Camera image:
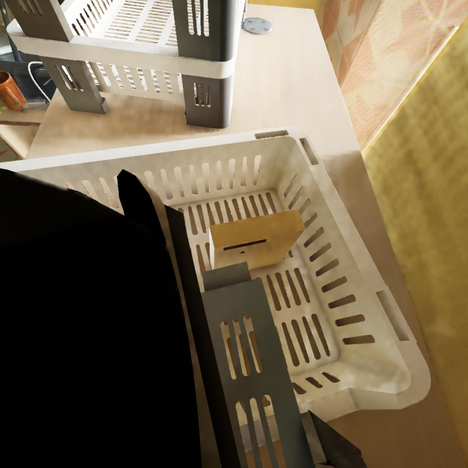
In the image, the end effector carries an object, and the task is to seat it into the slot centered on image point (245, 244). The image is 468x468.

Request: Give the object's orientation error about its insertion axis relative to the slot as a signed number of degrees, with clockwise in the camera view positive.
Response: -9°

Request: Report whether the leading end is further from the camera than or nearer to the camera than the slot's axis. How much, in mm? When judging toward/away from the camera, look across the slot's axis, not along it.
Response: Hard to tell from this view: probably between 9.0 mm nearer and 2.0 mm further. I'd look again from closer, or from another side.

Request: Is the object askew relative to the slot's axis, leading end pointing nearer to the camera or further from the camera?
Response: Further
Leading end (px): [224, 267]
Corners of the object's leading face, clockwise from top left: [201, 272], [246, 261], [247, 263], [202, 274]
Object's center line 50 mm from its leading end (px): [238, 331]
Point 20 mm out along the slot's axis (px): [251, 266]
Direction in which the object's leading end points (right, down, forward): [-0.22, -0.86, 0.45]
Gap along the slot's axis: 16.5 mm
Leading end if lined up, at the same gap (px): [250, 262]
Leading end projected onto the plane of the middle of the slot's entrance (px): [220, 249]
